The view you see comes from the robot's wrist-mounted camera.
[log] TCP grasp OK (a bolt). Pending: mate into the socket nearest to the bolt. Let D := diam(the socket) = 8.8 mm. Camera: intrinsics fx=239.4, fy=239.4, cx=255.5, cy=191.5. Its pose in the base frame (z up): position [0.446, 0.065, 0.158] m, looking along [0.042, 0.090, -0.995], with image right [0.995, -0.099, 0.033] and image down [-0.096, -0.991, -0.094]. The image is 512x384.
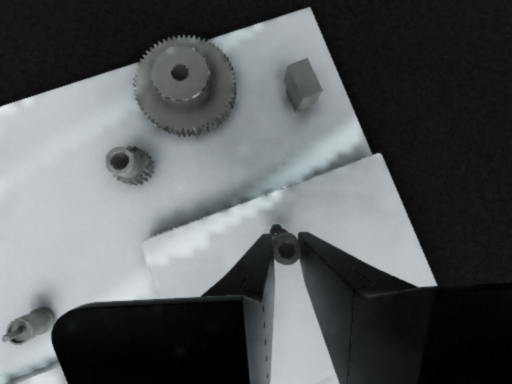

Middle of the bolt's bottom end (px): [281, 236]
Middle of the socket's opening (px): [277, 231]
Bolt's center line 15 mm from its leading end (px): [283, 242]
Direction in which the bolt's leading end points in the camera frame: [0.03, -0.03, 1.00]

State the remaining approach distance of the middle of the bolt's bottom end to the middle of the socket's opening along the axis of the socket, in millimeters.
Hard to tell when looking along the axis: probably 0 to 15 mm. A look from the side would settle it.
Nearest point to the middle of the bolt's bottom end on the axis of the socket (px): [279, 232]
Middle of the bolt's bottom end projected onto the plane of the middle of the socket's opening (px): [279, 235]
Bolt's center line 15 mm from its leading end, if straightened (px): [285, 238]

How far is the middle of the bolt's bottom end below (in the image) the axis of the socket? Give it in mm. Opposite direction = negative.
+2.0

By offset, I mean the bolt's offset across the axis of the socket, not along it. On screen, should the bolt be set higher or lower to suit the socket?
higher

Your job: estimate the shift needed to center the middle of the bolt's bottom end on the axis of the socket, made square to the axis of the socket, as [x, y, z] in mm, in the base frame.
[-0.8, 2.1, 0.0]

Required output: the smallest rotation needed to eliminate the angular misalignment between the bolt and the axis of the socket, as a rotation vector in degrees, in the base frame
[-7, 4, 0]

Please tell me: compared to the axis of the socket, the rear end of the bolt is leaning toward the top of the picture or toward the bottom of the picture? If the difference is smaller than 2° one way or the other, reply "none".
Down

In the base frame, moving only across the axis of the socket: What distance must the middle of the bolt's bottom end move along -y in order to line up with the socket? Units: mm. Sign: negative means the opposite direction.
-2.1

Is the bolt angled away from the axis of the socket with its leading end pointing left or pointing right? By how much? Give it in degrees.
3° right

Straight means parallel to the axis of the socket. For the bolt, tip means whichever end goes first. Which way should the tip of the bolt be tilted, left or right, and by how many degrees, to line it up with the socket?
Left, 3 degrees
